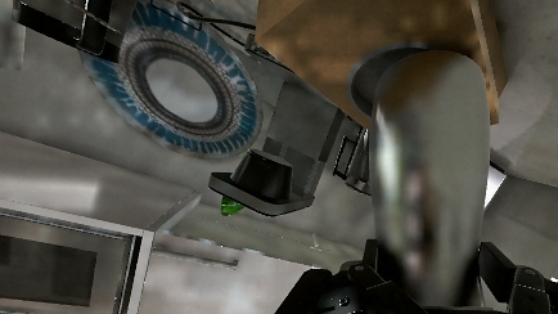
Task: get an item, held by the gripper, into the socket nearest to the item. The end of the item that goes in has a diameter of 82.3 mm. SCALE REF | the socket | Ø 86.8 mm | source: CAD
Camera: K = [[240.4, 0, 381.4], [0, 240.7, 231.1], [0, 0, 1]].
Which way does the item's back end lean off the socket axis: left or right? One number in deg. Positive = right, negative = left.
-1
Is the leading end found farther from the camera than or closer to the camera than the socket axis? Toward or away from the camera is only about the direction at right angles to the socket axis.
Closer
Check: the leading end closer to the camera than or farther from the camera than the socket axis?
Closer
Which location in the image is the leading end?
(428, 91)
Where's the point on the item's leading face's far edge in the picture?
(425, 120)
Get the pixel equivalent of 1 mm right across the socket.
1.3
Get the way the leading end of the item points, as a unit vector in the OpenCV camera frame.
[0.04, -0.99, 0.09]
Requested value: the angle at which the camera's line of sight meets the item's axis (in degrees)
55 degrees
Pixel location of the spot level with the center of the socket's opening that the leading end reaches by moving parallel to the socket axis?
(428, 86)
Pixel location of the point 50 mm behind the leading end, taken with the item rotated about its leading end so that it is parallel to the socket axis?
(428, 155)
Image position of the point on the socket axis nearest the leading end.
(405, 99)
